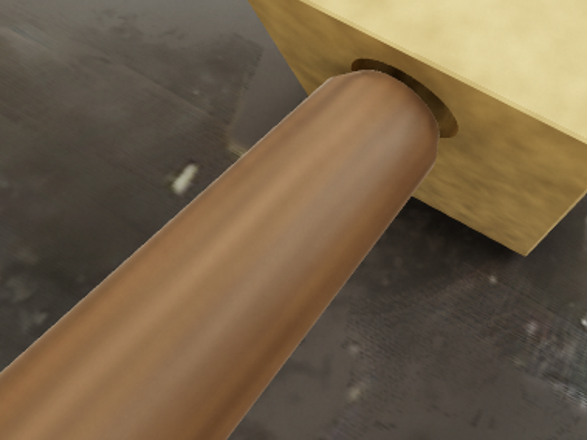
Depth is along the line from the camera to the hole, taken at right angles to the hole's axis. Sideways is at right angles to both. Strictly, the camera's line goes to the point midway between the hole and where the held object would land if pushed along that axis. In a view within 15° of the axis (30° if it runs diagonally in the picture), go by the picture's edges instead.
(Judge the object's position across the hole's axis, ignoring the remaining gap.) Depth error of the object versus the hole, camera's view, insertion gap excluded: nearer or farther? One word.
nearer
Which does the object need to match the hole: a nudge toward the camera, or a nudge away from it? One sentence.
It needs a nudge away from the camera.
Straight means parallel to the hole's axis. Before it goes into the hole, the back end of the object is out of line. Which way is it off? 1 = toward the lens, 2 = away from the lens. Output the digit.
1
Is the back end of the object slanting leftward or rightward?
It slants leftward.
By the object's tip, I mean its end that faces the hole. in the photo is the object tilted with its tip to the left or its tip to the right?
right
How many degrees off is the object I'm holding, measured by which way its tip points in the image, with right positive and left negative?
5°
